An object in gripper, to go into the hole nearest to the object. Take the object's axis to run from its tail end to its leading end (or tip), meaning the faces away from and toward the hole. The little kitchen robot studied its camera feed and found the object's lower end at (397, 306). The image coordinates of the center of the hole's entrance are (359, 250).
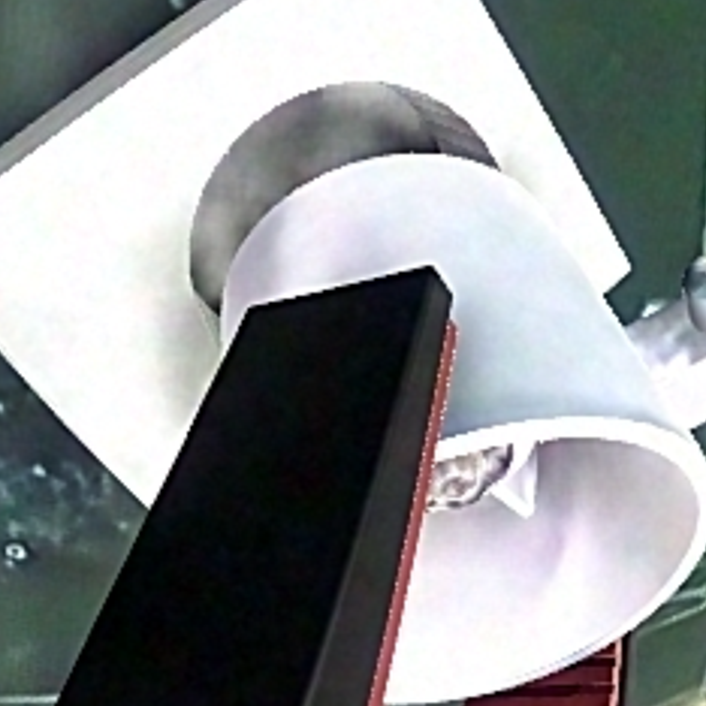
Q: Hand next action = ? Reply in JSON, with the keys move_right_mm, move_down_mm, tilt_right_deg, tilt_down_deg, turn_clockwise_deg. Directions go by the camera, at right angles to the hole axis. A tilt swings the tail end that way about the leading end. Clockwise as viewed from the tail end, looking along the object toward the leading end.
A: {"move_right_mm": -3.0, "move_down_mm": -6.7, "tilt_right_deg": 8, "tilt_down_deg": -17, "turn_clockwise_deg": 0}
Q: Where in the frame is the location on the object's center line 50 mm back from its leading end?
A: (476, 560)
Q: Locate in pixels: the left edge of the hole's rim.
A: (188, 264)
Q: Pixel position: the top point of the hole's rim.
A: (359, 80)
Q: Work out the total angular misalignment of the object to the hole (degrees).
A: 19°
